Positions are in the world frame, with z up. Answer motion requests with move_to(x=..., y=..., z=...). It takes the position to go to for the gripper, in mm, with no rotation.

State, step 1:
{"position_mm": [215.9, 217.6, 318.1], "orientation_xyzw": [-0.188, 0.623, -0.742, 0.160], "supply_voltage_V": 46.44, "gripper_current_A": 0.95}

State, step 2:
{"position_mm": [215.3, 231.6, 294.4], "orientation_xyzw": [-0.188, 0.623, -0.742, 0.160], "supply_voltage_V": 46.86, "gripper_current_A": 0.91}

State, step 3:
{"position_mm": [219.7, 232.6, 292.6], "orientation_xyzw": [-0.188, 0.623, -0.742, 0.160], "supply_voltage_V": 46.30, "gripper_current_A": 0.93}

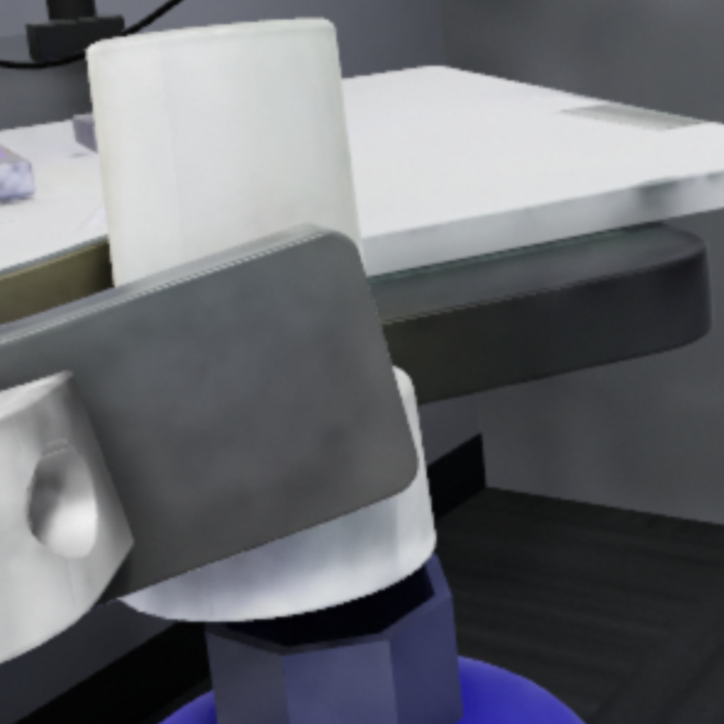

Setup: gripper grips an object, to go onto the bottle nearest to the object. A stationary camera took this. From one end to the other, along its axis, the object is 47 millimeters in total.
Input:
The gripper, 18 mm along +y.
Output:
move_to(x=219.7, y=250.6, z=292.6)
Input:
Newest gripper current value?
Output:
0.93 A
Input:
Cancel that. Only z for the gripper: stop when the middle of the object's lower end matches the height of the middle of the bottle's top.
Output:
move_to(x=219.7, y=232.6, z=288.7)
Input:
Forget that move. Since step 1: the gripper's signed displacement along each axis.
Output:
[3.8, 15.0, -25.5]
